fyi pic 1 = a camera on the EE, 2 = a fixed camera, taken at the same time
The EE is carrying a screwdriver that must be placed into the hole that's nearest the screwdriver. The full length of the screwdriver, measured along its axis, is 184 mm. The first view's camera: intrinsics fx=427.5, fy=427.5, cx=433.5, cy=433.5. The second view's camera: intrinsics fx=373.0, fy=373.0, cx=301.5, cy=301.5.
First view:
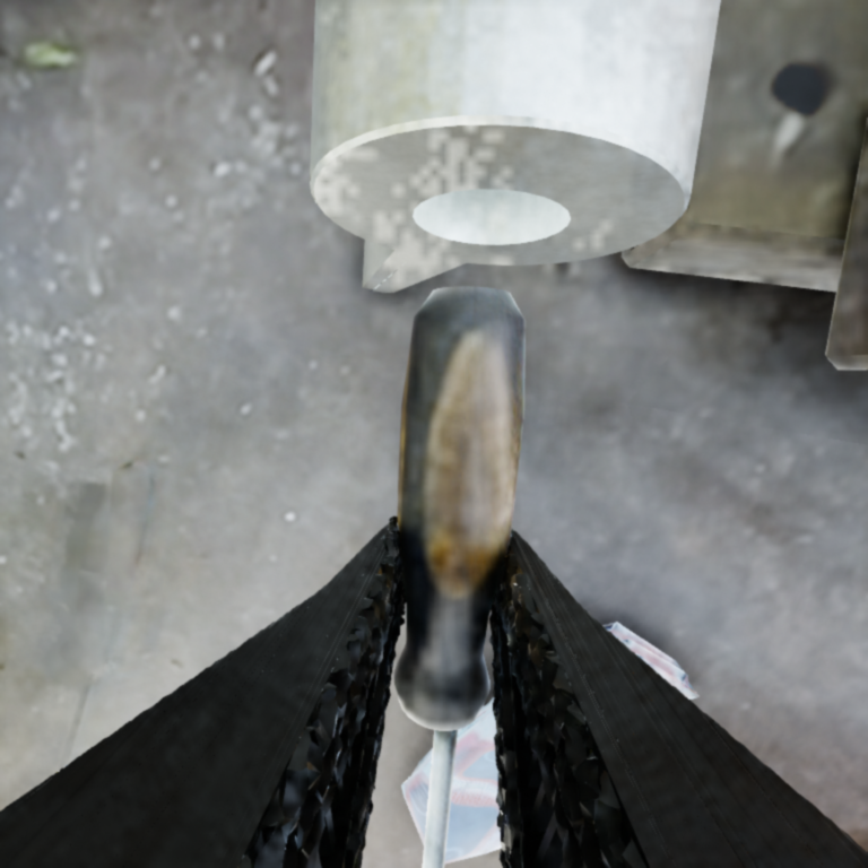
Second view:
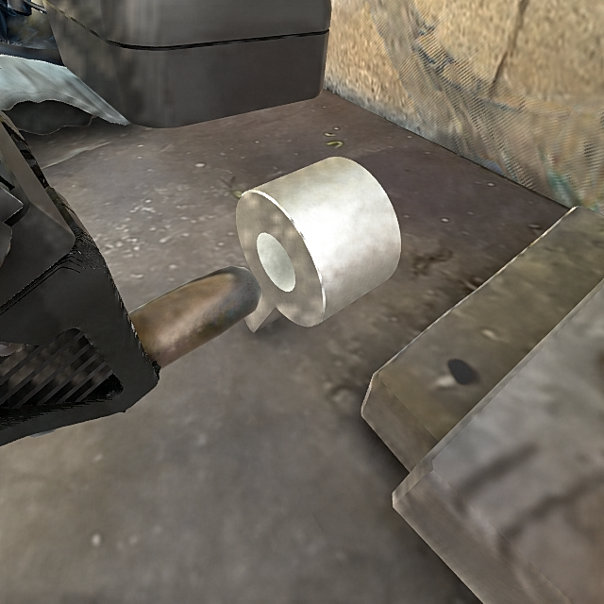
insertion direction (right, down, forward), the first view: [0.08, -0.99, -0.15]
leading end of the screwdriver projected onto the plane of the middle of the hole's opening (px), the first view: (476, 233)
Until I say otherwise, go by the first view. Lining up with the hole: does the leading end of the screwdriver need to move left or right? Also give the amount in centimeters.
0.21 cm right
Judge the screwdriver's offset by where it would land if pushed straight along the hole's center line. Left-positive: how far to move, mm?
-2.1 mm
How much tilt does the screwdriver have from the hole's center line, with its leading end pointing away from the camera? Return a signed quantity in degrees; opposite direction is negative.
0
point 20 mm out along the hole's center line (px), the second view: (232, 285)
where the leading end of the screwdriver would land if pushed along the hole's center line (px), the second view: (273, 272)
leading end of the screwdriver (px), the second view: (253, 282)
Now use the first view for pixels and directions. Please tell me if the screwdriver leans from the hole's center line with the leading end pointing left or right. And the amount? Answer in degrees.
0°
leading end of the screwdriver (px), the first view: (472, 287)
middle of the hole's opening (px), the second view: (275, 263)
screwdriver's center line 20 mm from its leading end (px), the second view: (209, 306)
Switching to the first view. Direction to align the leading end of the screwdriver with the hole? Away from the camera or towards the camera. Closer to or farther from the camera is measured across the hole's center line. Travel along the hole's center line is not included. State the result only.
towards
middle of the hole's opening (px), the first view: (489, 222)
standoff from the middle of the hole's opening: 0.97 cm
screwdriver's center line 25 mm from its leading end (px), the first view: (461, 419)
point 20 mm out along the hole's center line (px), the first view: (479, 341)
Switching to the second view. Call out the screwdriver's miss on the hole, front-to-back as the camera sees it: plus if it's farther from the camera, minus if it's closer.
+6.1 mm
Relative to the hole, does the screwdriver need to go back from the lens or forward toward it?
Forward toward the lens, 6.1 mm.
